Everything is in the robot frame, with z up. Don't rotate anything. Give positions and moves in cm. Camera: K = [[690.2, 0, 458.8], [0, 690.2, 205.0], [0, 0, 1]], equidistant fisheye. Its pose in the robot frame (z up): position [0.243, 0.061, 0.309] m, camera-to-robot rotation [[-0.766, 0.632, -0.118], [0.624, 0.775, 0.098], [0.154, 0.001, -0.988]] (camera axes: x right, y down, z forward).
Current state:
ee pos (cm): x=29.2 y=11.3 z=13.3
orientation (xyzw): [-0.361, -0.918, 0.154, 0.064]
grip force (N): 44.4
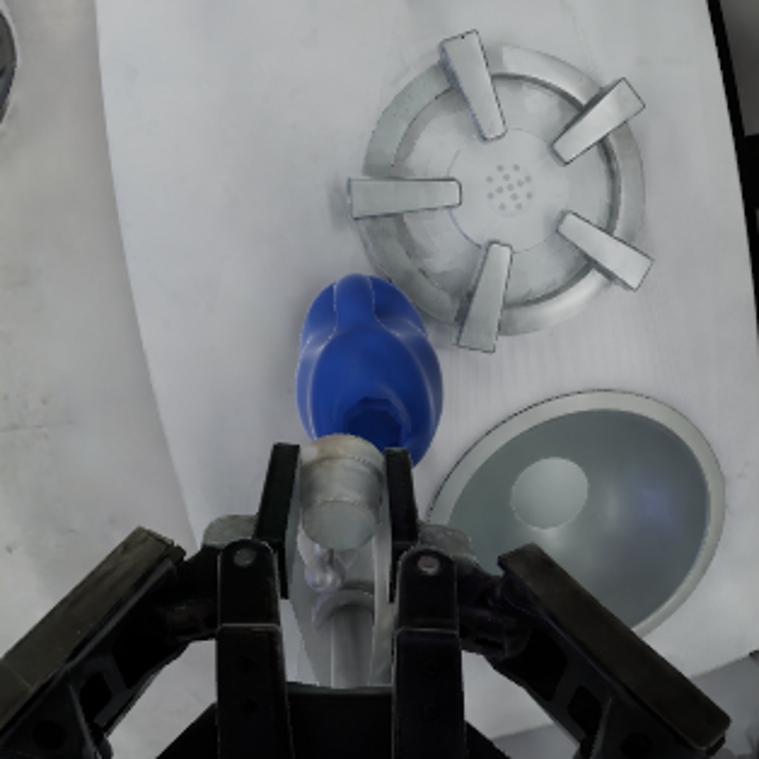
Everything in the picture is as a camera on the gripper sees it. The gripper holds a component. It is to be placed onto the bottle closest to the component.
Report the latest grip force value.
44.4 N

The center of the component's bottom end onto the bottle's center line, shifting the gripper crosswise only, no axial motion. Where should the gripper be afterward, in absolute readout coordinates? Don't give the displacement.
x=28.1 y=11.6 z=13.3

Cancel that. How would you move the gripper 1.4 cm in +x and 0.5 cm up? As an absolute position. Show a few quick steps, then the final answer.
Now at x=29.2 y=11.3 z=13.3
Move by x=1.4 y=0.0 z=0.5
x: 29.2 + 1.4 = 30.6
y: 11.3 + 0.0 = 11.3
z: 13.3 + 0.5 = 13.8
Answer: x=30.6 y=11.3 z=13.8
